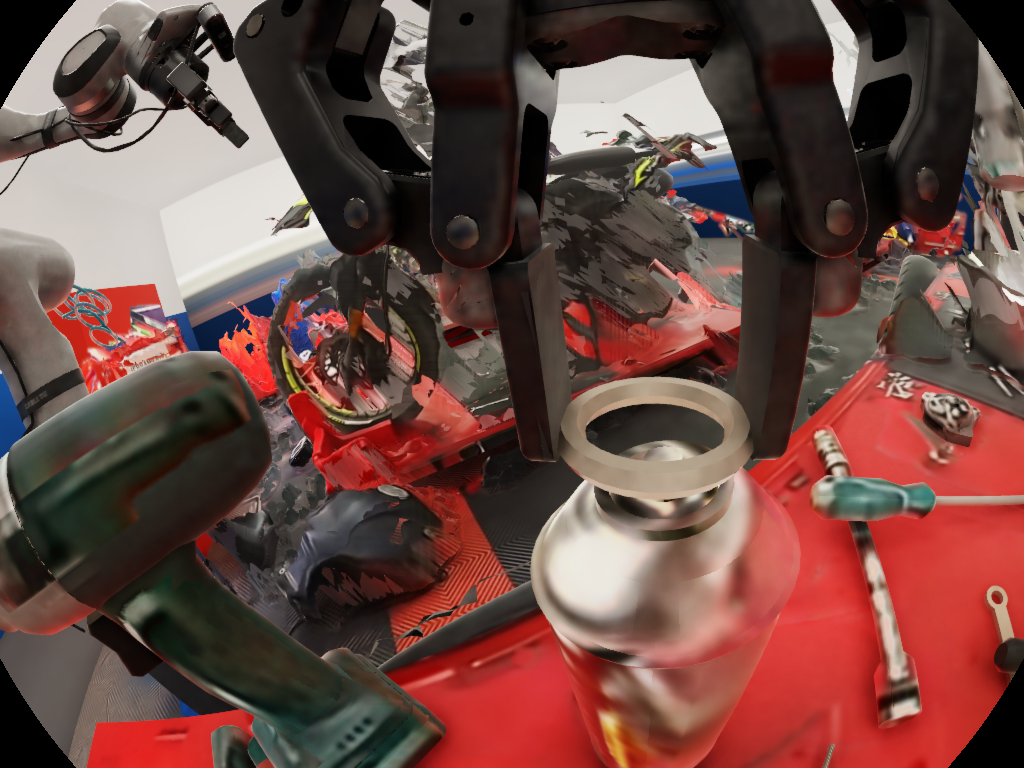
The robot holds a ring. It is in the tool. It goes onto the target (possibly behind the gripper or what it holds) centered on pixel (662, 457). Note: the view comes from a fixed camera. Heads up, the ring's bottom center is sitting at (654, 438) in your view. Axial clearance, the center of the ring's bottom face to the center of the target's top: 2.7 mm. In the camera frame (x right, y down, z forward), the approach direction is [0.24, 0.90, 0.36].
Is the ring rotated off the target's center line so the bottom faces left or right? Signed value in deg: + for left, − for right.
+6

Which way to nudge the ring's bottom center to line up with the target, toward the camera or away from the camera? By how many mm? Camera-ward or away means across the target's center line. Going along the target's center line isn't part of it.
Toward, 3 mm

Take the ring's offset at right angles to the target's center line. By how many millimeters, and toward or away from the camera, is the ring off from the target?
3 mm away from the camera.

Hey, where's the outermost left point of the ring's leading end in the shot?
(559, 438)

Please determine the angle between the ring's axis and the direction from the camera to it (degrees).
58 degrees

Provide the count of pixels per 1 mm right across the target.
4.9

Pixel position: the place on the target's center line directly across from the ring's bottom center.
(662, 446)

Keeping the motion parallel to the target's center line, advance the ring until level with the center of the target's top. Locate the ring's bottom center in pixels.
(655, 449)
